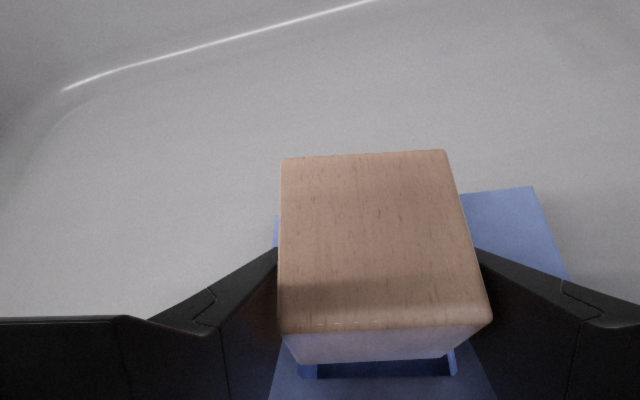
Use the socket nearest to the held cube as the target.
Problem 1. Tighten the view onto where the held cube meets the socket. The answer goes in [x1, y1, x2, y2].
[200, 80, 520, 400]
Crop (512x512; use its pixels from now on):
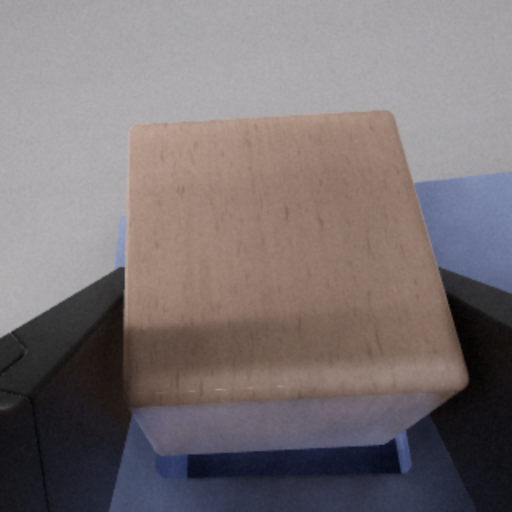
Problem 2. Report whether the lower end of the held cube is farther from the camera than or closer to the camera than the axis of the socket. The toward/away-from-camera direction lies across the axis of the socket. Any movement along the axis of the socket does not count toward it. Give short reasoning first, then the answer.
Leading end at (259, 334), socket at (271, 348)
Gap along the axis ≈ 6.9 mm
Pushed straight in, it lands at (264, 346)
Its miss has a component of 4.6 px farther from the camera
Scale that way ≈ 4.37 px/mm
Offset = 4.6 / 4.37 = 1.1 mm
Final answer: Farther
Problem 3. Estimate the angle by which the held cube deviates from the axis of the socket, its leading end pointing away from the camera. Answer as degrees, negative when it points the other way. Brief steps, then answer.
Leading end at (259, 334)
30 mm back along its center line: (269, 276)
If it were straight, that would be at (235, 266)
The difference has a component of 18.9 px closer to the camera
At about 5.18 px/mm, that's 18.9 / 5.18 = 3.6 mm
Its top leans asin(3.6 / 30) = 7° that way, so its leading end points farther from the camera
Final answer: 7
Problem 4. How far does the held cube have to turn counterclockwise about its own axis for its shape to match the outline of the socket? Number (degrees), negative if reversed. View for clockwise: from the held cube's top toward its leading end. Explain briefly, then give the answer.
Across its leading end, its midline runs from (154, 339) to (365, 328)
Matched to the socket, that would run from (154, 334) to (366, 333)
So it's rolled about 3° counterclockwise
Final answer: -3
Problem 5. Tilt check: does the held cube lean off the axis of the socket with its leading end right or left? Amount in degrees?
Left, 9°
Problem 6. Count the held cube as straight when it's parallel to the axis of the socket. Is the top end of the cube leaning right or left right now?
Right
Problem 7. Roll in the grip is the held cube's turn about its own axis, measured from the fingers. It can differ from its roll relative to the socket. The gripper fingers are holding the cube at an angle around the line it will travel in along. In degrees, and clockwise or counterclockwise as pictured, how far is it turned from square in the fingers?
2 degrees, counterclockwise
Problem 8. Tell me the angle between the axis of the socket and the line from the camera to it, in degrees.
22°
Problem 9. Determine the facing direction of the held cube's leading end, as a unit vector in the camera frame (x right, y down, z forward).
[0.04, 0.53, 0.85]
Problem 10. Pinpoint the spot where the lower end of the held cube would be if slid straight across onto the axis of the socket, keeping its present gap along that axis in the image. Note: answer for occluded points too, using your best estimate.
(267, 336)
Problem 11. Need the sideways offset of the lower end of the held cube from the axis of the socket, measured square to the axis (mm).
1.7 mm
